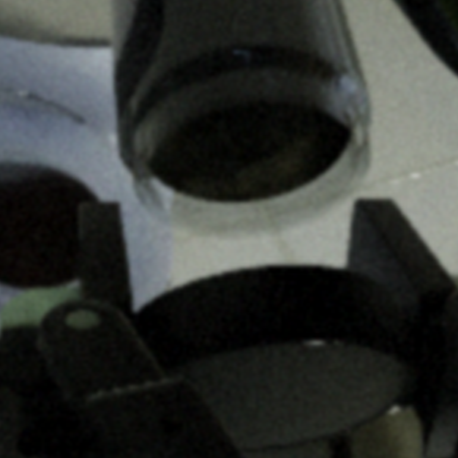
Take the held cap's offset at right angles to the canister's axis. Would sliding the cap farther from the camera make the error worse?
Yes
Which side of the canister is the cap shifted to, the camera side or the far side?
The far side, 7.9 mm.
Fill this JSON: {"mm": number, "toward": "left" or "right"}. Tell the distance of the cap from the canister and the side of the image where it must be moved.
{"mm": 2.6, "toward": "right"}
